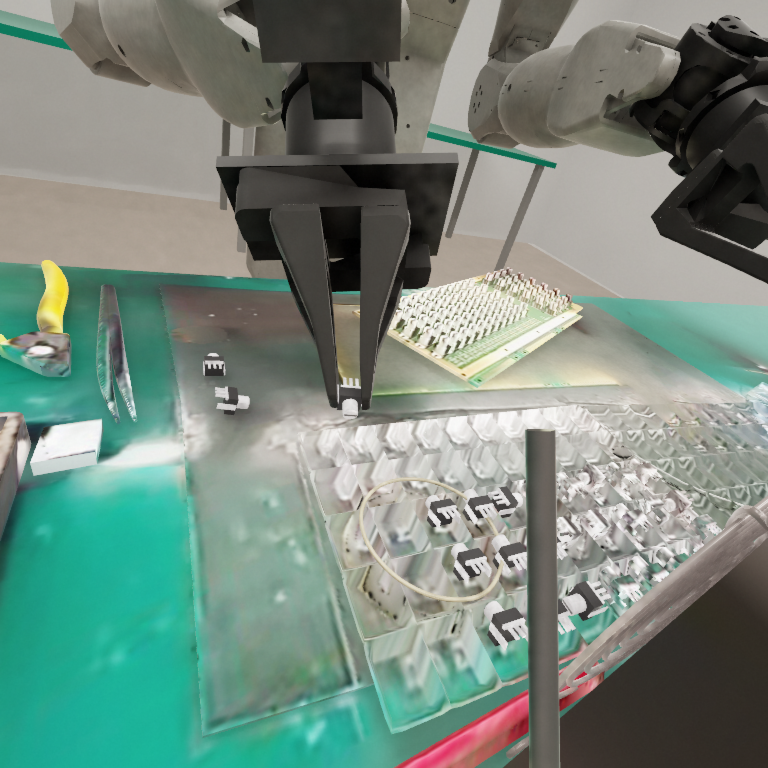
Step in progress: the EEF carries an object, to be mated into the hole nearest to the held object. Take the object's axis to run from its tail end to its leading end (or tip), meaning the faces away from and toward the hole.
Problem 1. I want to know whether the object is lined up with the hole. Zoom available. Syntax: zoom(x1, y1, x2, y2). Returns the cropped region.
zoom(260, 340, 410, 490)
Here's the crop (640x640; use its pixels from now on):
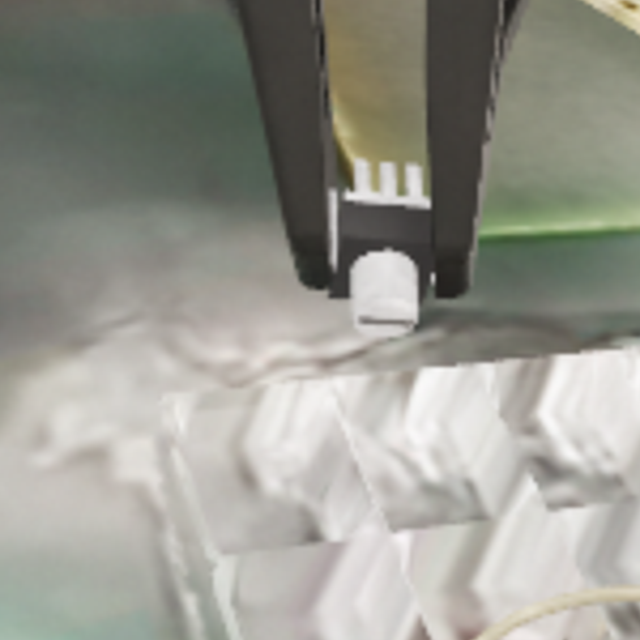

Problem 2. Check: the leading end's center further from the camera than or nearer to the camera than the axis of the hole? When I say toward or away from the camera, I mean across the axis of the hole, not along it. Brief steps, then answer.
Leading end at (374, 283), hole at (270, 465)
Gap along the axis ≈ 25.3 mm
Pushed straight in, it lands at (329, 466)
Its miss has a component of 11.6 px further from the camera
Scale that way ≈ 6.44 px/mm
Offset = 11.6 / 6.44 = 1.8 mm
Answer: further

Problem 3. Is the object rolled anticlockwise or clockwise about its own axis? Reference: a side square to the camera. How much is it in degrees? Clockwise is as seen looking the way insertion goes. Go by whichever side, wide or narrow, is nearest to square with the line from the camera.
anticlockwise, 13°

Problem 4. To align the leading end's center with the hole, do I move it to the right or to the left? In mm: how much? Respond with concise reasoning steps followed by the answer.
Leading end at (374, 283), hole at (270, 465)
Gap along the axis ≈ 25.3 mm
Pushed straight in, it lands at (329, 466)
Its miss has a component of 57.6 px to the right
Scale that way ≈ 9.36 px/mm
Offset = 57.6 / 9.36 = 6.2 mm
Answer: left, 6.2 mm

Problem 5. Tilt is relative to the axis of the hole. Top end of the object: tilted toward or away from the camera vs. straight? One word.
toward

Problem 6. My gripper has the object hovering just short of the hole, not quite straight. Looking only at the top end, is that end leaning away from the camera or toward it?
Toward the camera.

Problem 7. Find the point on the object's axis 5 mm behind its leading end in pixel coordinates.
(383, 252)

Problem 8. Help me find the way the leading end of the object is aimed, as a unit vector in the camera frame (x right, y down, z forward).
[-0.22, 0.66, 0.72]

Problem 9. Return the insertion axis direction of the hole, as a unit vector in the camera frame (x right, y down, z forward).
[-0.24, 0.80, 0.55]

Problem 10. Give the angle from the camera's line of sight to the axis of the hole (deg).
47°
